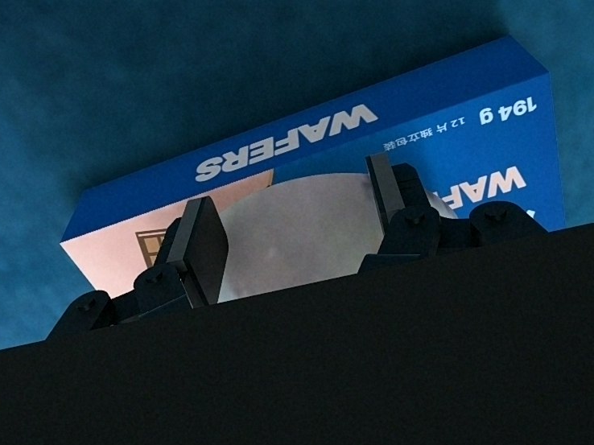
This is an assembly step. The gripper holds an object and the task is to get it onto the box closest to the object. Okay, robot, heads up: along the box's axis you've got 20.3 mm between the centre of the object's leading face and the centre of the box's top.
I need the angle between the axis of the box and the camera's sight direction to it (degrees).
38 degrees
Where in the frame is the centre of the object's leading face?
[324, 271]
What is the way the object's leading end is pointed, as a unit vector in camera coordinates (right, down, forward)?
[-0.08, -0.78, 0.62]
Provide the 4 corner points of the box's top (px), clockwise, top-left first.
[57, 243], [550, 68], [573, 259], [163, 378]
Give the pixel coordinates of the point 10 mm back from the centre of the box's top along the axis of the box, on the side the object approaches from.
[323, 265]
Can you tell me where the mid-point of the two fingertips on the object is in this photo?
[293, 205]
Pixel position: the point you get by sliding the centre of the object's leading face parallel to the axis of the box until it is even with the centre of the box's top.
[320, 242]
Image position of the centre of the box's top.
[322, 251]
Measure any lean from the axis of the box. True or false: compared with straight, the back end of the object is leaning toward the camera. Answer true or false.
false
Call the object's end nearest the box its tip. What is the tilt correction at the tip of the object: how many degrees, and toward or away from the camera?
16° away from the camera
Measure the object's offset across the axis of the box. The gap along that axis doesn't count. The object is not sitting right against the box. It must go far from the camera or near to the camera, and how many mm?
Far from the camera, by 5 mm.
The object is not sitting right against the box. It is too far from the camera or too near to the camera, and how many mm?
Too near to the camera, by 5 mm.
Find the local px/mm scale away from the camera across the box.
1.7
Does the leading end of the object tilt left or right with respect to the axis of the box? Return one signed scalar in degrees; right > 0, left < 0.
-1
